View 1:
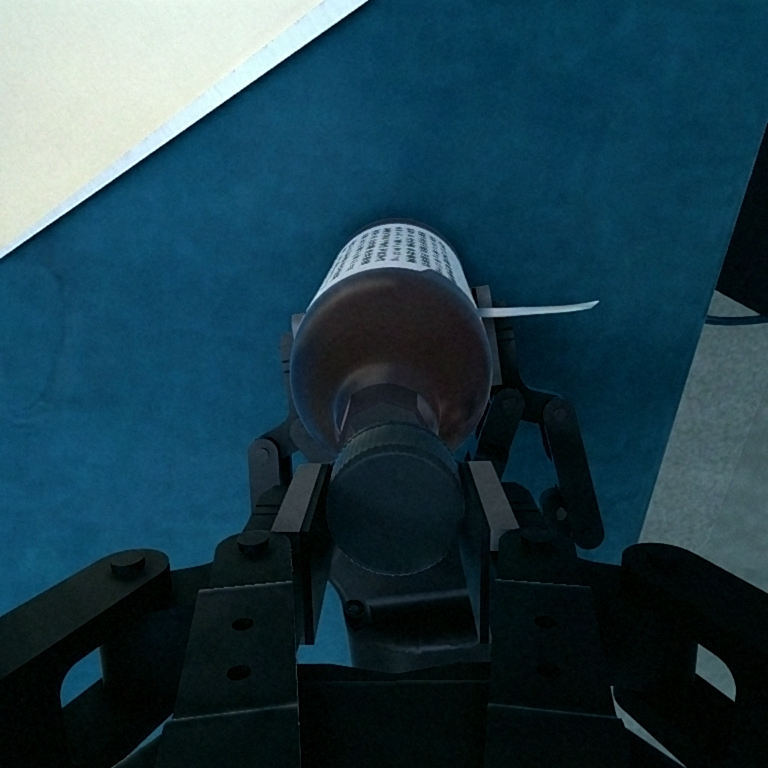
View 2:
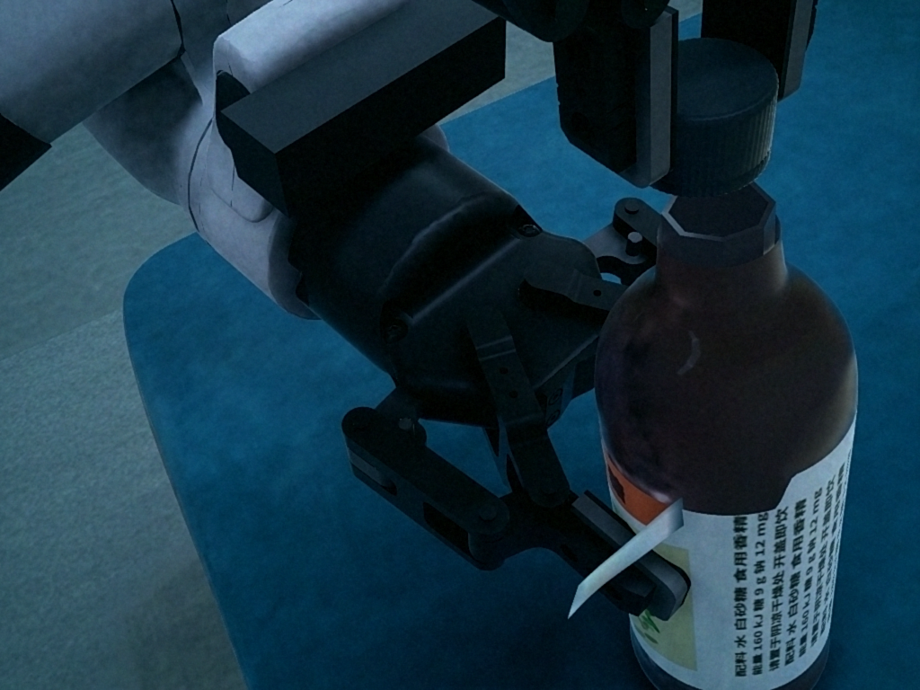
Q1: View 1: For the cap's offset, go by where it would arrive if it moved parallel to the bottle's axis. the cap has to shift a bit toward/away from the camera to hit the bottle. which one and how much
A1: toward, 3.0 mm
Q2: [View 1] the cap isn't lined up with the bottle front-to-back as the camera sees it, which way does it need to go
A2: forward, toward the camera
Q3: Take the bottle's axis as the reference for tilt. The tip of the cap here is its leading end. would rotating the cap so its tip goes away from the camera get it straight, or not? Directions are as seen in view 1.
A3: no
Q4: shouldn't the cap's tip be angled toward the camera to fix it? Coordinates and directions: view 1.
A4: yes
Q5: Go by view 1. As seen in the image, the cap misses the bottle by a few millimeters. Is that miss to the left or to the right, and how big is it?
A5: To the right, 2.8 mm
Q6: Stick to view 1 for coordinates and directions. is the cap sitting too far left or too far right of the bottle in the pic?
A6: too far right
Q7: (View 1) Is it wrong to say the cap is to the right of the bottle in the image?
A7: No
